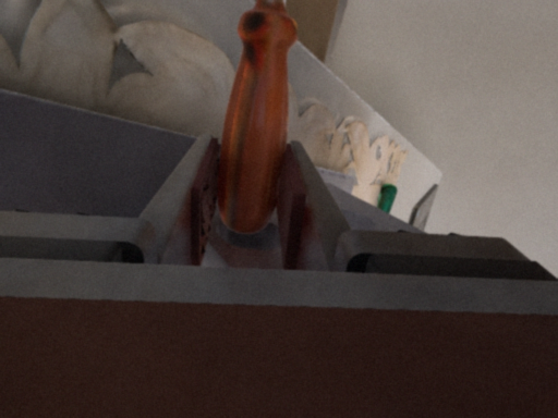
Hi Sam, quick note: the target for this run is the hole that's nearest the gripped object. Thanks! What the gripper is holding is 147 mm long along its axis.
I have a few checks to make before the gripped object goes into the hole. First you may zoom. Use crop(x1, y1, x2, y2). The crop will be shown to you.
crop(80, 0, 390, 310)
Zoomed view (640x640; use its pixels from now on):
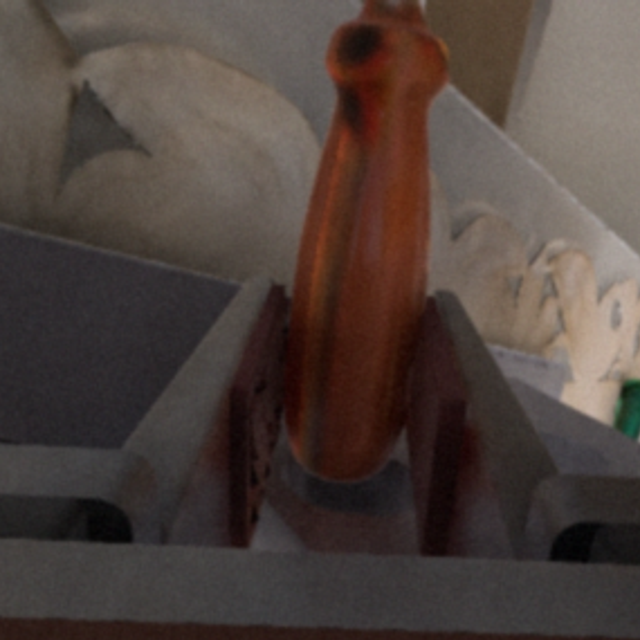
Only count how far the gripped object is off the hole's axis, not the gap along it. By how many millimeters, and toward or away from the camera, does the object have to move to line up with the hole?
1.7 mm toward the camera.
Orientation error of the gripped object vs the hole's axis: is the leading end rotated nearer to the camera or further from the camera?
Further
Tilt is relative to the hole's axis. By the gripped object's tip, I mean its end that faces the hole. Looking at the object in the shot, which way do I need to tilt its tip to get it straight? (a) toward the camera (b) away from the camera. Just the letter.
a
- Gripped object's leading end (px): (338, 471)
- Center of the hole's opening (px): (356, 480)
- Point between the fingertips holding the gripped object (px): (350, 351)
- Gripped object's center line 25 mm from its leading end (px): (356, 325)
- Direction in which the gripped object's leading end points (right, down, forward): [-0.15, 0.91, 0.39]
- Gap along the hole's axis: 0.2 mm
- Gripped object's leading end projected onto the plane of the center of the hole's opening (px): (338, 473)
